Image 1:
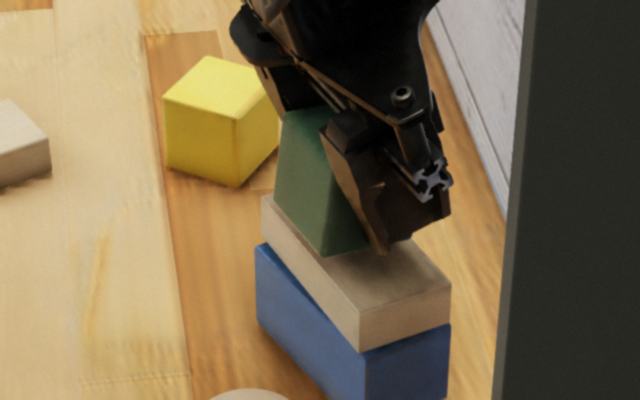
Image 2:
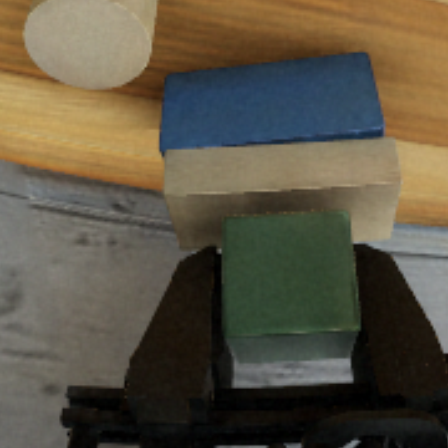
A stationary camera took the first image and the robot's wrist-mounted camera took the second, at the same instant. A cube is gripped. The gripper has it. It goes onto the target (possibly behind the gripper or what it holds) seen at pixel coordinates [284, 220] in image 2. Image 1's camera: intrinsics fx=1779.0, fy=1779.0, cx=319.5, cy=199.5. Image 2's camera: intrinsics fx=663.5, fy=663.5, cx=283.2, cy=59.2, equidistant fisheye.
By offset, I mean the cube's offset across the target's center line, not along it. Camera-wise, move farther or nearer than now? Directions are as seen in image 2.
Farther
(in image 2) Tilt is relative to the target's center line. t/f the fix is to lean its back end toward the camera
true
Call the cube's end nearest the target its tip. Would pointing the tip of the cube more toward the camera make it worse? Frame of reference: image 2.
Yes
